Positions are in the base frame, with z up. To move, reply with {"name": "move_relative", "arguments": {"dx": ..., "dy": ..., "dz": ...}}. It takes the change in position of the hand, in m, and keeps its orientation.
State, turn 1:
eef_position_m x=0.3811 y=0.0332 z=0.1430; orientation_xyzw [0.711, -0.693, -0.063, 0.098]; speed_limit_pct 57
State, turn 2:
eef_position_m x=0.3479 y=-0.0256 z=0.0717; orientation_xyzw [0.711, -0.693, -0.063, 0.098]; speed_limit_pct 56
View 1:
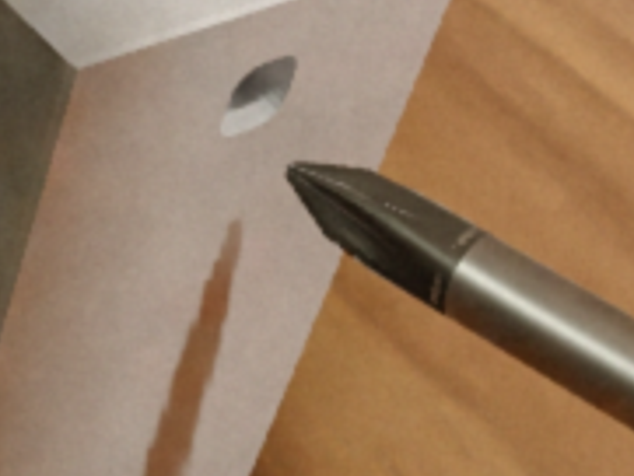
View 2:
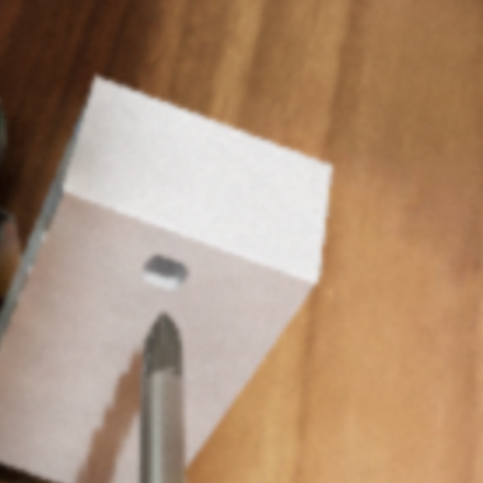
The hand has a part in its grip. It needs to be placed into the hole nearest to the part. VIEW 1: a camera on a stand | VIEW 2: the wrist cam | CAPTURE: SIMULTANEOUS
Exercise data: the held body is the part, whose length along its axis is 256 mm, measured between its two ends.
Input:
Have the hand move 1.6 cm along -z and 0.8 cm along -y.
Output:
{"name": "move_relative", "arguments": {"dx": 0.0000, "dy": -0.0080, "dz": -0.0160}}
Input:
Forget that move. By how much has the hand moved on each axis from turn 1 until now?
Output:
x=-0.0332 y=-0.0588 z=-0.0713
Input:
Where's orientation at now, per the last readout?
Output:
[0.711, -0.693, -0.063, 0.098]
